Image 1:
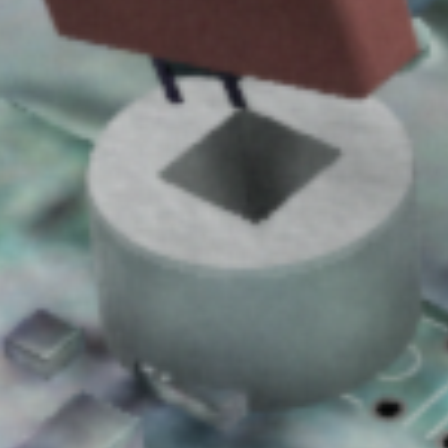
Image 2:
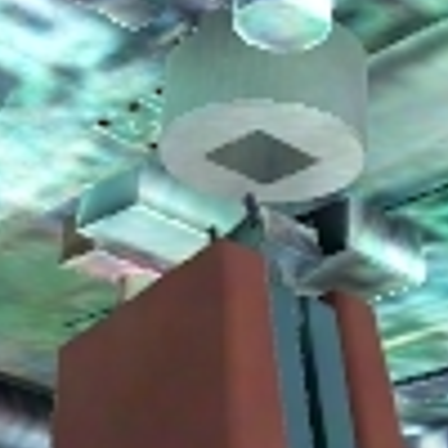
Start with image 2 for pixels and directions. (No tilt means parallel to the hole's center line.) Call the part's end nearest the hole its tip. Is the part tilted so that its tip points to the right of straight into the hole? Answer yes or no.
no

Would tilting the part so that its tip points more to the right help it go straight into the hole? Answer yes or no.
yes

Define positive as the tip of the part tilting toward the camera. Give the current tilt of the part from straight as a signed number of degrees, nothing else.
-16

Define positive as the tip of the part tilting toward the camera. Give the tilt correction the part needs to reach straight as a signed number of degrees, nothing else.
16
